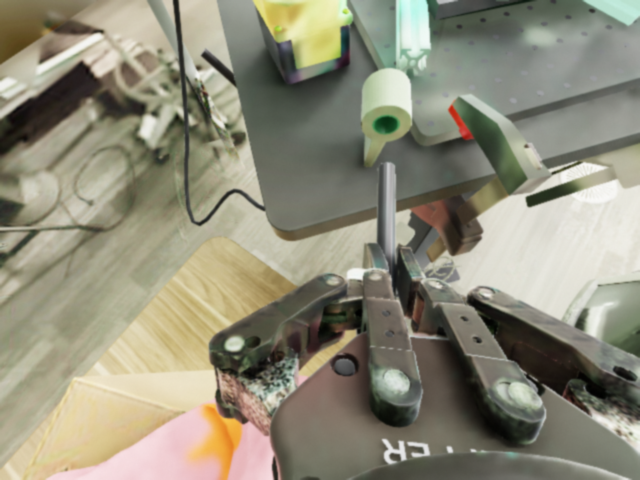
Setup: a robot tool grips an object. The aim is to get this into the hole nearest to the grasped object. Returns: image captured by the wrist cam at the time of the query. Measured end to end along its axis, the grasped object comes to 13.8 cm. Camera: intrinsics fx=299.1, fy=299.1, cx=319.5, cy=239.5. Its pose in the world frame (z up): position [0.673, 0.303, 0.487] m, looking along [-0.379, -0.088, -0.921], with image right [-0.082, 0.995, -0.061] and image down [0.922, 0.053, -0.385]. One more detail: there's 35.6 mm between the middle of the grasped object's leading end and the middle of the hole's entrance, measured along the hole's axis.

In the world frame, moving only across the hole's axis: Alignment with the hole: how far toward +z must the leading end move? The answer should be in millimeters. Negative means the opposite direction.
-0.4

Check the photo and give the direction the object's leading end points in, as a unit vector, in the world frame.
[-1.00, 0.00, -0.02]

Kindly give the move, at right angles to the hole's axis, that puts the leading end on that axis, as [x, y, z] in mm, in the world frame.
[0.0, -0.1, -0.4]

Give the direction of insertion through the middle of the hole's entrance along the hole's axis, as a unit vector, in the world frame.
[-1.00, 0.00, 0.00]

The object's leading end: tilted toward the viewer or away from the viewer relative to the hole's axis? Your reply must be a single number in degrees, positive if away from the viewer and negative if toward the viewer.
1

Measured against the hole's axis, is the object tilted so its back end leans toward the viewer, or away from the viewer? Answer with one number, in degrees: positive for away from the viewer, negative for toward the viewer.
-1

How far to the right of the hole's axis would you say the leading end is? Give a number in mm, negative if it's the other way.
0.2
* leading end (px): [386, 166]
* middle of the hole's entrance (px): [386, 125]
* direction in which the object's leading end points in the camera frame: [0.09, -0.91, 0.39]
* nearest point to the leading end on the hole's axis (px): [386, 166]
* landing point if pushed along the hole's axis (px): [386, 124]
